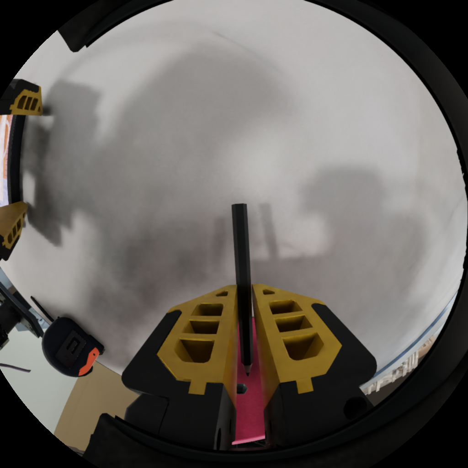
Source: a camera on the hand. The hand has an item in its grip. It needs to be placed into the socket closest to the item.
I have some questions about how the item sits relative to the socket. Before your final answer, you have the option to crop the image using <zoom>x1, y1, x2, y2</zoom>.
<zoom>200, 330, 300, 430</zoom>
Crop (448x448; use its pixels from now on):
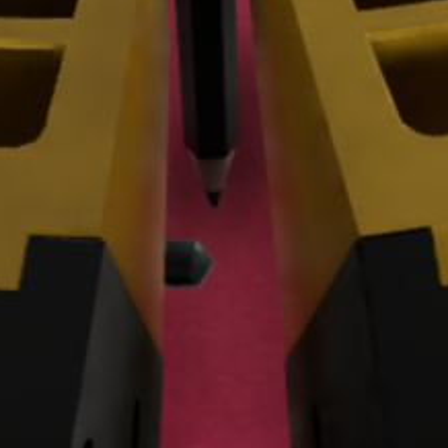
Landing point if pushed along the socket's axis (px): x=209, y=226
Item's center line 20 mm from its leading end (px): x=210, y=107
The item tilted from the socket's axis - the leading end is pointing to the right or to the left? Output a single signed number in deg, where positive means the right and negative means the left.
8
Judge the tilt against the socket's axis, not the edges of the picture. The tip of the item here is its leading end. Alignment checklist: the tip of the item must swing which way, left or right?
left
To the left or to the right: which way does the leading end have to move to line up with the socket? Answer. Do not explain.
Left
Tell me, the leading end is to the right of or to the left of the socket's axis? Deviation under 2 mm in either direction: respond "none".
Right
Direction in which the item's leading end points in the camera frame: [0.06, 1.00, 0.05]
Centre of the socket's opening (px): x=182, y=262
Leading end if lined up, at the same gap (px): x=185, y=243
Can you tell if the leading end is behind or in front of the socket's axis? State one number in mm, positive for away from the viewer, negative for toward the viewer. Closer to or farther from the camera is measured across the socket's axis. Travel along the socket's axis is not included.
7.1
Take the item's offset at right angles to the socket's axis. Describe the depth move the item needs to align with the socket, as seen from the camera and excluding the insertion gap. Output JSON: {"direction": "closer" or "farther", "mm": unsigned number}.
{"direction": "closer", "mm": 7.1}
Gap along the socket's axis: 8.7 mm
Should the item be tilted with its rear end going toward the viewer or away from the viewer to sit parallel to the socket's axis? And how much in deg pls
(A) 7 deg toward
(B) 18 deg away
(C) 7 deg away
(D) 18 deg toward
D
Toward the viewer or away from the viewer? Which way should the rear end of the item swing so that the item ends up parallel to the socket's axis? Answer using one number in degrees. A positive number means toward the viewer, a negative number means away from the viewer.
18
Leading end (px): x=214, y=204
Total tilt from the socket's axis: 20 deg
